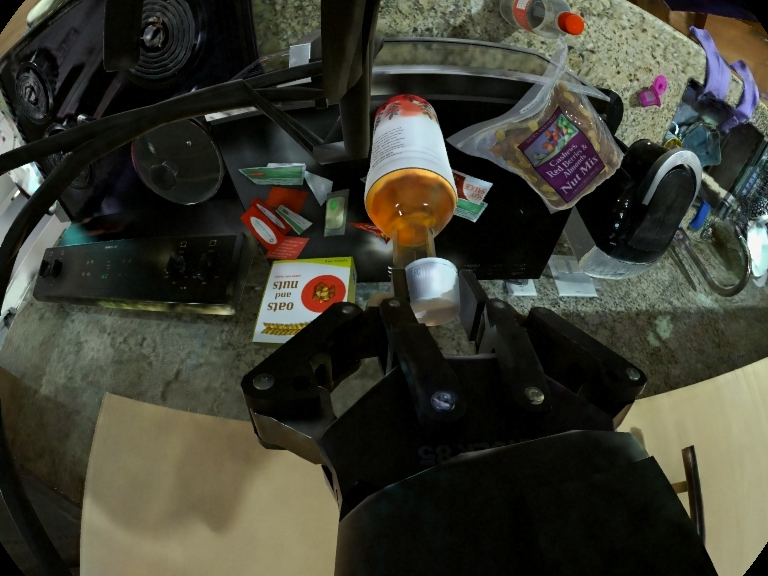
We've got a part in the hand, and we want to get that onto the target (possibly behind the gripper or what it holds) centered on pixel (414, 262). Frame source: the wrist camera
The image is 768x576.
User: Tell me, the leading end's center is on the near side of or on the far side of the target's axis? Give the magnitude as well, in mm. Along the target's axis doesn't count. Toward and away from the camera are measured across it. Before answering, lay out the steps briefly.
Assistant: Leading end at [429, 275], target at [414, 262]
Gap along the axis ≈ 13.7 mm
Pushed straight on, it lands at [427, 256]
Its miss has a component of 4.7 px to the near side
Scale that way ≈ 1.13 px/mm
Offset = 4.7 / 1.13 = 4.2 mm
Answer: near side, 4.2 mm
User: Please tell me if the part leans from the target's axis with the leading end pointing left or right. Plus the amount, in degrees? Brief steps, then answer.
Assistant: Leading end at [429, 275]
20 mm back along its center line: [431, 306]
If it were straight, that would be at [433, 305]
The difference has a component of 1.6 px left
At about 1.93 px/mm, that's 1.6 / 1.93 = 0.8 mm
Its rear end leans asin(0.8 / 20) = 2° that way, so its leading end points right
Answer: right, 2°
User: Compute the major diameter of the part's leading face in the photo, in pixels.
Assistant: 55 px
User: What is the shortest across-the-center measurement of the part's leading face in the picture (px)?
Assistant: 33 px
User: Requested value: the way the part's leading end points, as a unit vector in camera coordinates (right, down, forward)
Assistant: [0.04, -0.82, 0.57]
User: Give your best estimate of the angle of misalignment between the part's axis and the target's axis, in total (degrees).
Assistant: 3°
